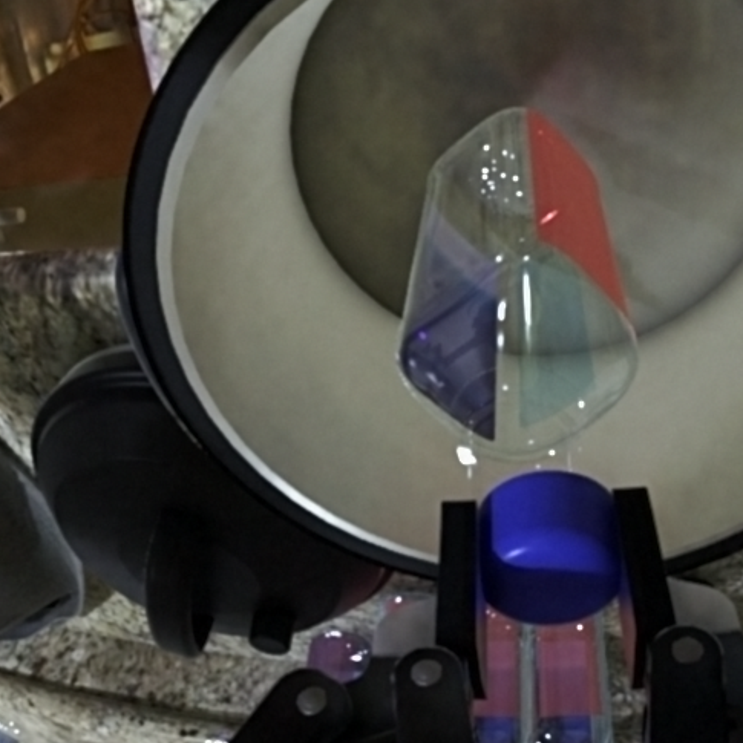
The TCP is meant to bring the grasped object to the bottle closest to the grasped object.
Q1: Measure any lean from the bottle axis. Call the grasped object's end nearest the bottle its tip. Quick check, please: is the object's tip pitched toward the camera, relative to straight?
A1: No
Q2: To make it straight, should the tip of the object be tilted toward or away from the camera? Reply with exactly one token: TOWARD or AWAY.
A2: TOWARD
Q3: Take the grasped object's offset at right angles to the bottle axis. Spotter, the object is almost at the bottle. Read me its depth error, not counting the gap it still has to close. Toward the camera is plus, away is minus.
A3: +8 mm
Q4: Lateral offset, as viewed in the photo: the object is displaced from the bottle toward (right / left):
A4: Right
